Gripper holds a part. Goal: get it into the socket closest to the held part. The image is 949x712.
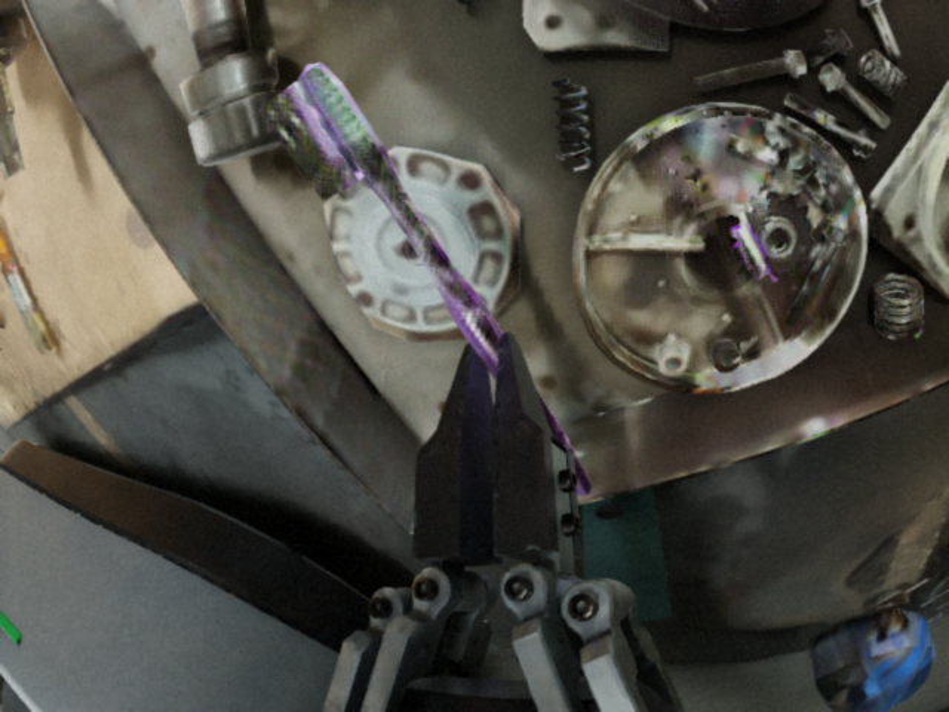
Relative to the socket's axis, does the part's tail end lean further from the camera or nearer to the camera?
nearer
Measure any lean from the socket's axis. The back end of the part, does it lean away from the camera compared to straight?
No
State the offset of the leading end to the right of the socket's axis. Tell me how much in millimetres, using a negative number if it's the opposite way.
-6.4
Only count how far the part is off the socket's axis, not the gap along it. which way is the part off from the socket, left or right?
left
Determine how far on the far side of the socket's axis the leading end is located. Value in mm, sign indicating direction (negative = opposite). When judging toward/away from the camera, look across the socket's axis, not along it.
1.1
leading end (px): [585, 493]
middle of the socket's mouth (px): [608, 512]
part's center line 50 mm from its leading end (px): [537, 420]
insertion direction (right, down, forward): [0.37, 0.79, 0.48]
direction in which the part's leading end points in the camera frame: [0.47, 0.68, 0.56]
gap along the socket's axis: 15.3 mm
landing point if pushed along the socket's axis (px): [593, 515]
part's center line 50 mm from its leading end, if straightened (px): [550, 401]
